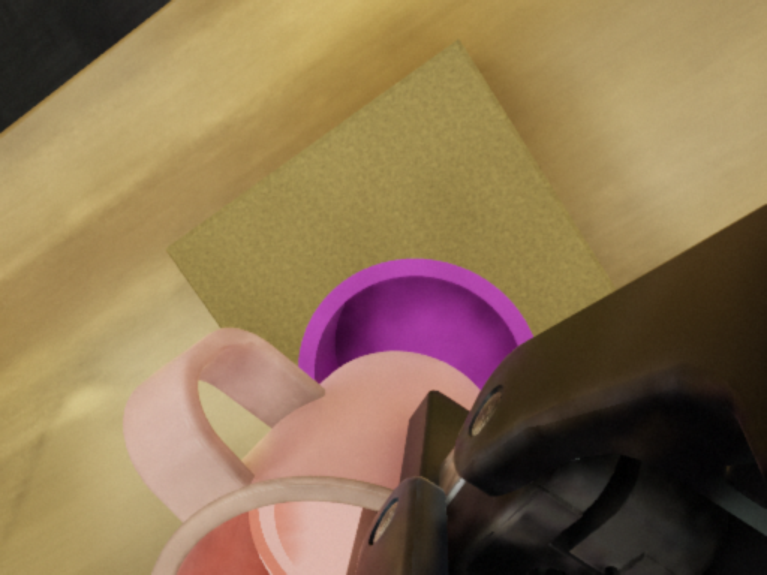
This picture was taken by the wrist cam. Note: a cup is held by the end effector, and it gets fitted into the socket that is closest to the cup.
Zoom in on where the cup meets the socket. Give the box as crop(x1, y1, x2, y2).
crop(160, 105, 630, 575)
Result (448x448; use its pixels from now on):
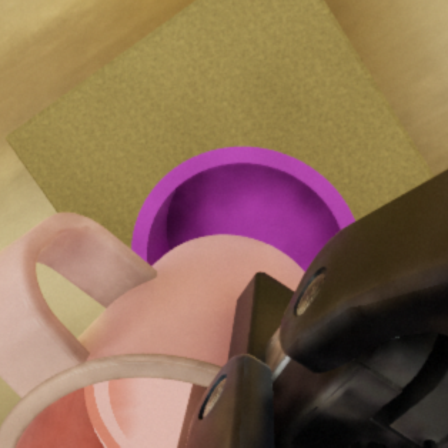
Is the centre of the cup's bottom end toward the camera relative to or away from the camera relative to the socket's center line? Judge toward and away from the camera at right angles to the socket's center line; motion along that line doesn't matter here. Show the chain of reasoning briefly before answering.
Leading end at (231, 318), socket at (244, 261)
Gap along the axis ≈ 26.4 mm
Pushed straight in, it lands at (242, 279)
Its miss has a component of 18.0 px away from the camera
Scale that way ≈ 3.23 px/mm
Offset = 18.0 / 3.23 = 5.6 mm
Answer: away
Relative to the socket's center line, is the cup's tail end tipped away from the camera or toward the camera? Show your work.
If it were straight, the cup would be seen about 26° from end-on
It's seen about 32° from end-on
Its tail end leans 32 - 26 = 6° away from the camera, so its leading end points toward the camera
Answer: away
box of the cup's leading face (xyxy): [141, 232, 325, 396]
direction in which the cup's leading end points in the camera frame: [0.18, -0.31, 0.93]
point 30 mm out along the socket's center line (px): (231, 303)
